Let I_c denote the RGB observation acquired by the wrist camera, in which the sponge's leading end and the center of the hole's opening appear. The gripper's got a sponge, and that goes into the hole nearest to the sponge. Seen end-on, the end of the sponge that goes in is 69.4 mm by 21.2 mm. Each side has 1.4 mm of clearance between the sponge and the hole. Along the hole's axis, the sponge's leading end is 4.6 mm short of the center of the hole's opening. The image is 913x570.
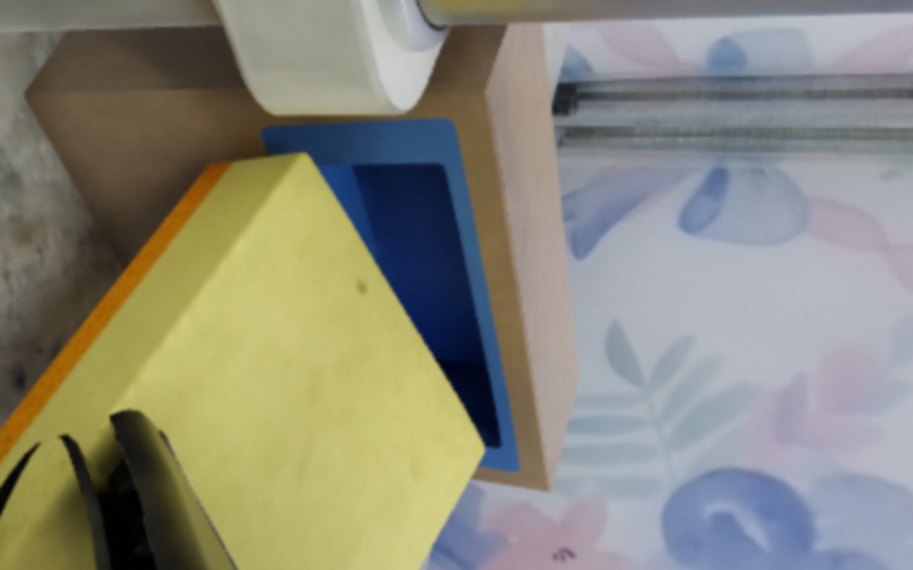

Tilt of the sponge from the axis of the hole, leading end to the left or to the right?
right

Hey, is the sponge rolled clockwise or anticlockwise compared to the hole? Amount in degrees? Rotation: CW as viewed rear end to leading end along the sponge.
anticlockwise, 14°

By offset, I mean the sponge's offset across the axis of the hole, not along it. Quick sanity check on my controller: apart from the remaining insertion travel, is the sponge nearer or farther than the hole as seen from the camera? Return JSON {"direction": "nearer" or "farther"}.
{"direction": "nearer"}

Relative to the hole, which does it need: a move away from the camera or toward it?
away

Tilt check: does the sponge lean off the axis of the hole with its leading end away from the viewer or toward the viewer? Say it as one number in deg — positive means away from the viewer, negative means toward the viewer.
-7

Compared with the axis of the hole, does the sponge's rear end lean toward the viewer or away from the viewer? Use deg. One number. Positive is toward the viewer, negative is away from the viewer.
-7

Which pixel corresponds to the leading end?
(361, 310)

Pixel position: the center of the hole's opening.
(408, 322)

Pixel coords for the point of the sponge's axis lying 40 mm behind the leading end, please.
(229, 510)

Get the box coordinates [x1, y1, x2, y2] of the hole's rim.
[286, 161, 504, 449]

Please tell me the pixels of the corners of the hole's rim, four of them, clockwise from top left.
(286, 161), (444, 164), (504, 449), (383, 431)

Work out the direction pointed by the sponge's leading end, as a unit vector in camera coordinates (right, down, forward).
[0.54, -0.76, 0.36]

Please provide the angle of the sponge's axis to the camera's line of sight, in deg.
62°

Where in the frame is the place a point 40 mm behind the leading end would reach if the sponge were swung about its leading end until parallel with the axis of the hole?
(279, 523)

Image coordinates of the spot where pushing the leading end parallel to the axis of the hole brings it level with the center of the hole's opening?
(369, 289)
